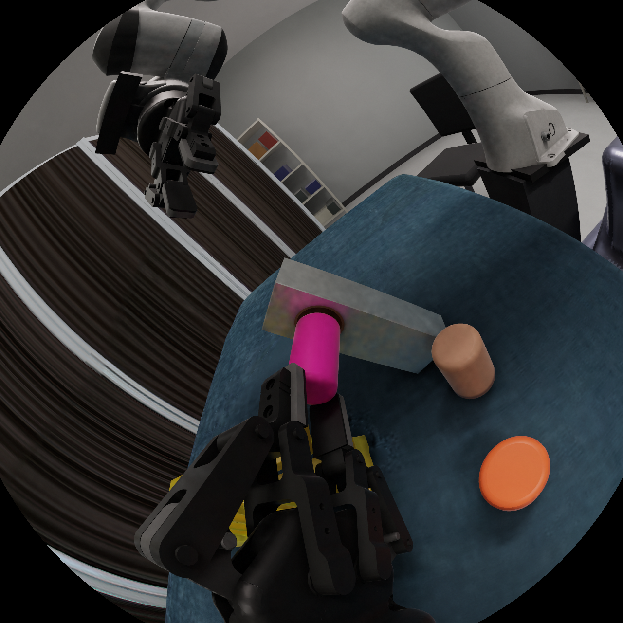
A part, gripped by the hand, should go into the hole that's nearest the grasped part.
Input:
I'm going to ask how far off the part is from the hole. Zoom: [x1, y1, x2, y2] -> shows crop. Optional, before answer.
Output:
[240, 280, 390, 430]
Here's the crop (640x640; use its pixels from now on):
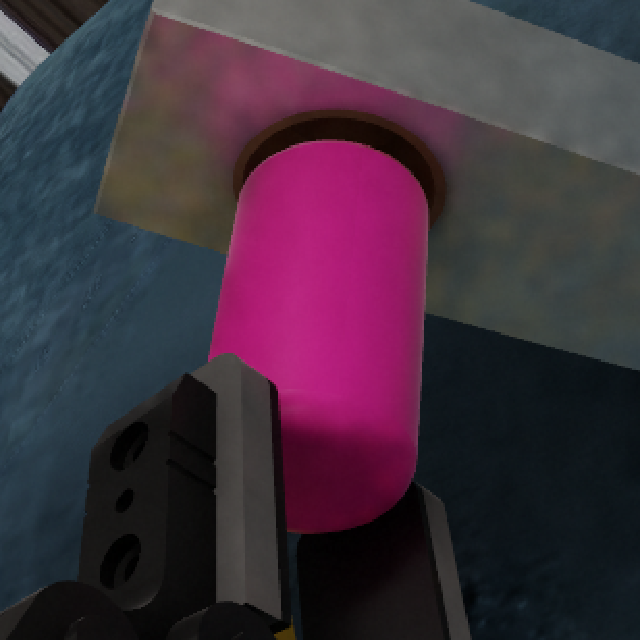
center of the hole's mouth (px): (338, 190)
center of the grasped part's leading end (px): (332, 215)
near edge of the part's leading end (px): (340, 139)
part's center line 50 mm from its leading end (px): (316, 463)
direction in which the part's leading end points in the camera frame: [0.06, -0.60, 0.80]
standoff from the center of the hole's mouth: 8 mm
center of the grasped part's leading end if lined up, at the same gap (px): (335, 222)
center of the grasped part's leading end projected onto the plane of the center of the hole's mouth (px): (336, 183)
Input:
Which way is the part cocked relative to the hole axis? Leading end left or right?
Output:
left
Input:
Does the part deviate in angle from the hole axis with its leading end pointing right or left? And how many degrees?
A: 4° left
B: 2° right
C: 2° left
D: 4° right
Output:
C
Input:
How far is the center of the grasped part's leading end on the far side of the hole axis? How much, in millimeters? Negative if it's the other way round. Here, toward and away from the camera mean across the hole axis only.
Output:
-2
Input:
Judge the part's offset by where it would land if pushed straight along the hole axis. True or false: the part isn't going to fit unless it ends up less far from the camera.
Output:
False
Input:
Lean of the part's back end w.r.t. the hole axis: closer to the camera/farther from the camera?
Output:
closer
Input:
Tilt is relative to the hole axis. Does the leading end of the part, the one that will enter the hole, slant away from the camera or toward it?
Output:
away
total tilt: 5°
